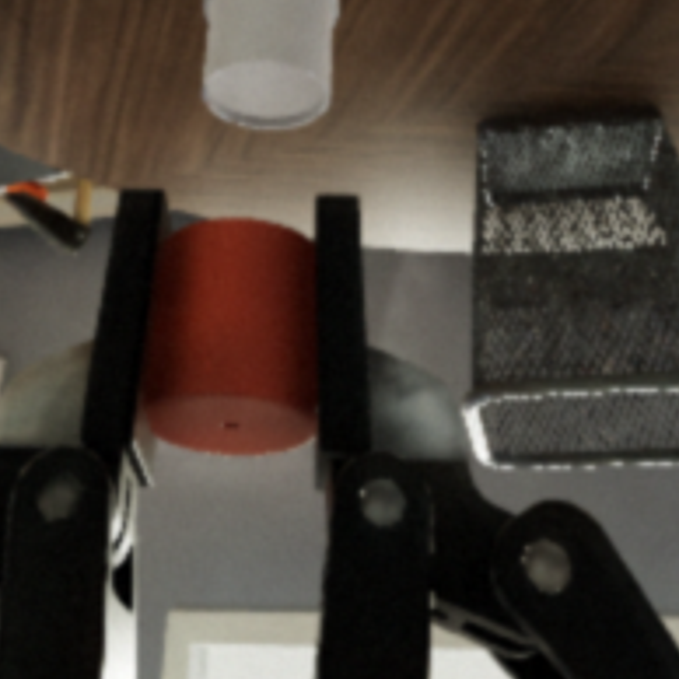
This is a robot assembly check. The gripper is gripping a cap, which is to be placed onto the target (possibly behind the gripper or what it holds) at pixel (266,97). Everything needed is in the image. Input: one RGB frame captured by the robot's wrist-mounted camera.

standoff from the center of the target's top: 30 mm
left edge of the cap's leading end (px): (159, 255)
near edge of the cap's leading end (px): (244, 216)
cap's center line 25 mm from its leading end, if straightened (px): (231, 426)
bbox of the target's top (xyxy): [201, 61, 330, 129]
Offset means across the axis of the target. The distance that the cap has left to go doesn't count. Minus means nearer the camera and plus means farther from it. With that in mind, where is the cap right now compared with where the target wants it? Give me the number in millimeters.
+2 mm
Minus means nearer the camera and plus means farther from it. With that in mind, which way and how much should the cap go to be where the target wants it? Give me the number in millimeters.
-2 mm
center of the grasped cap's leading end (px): (242, 260)
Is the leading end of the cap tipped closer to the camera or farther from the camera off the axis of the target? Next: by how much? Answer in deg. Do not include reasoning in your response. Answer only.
farther, 7°
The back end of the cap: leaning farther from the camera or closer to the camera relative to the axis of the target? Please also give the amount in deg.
closer, 7°
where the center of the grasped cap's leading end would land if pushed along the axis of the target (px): (252, 101)
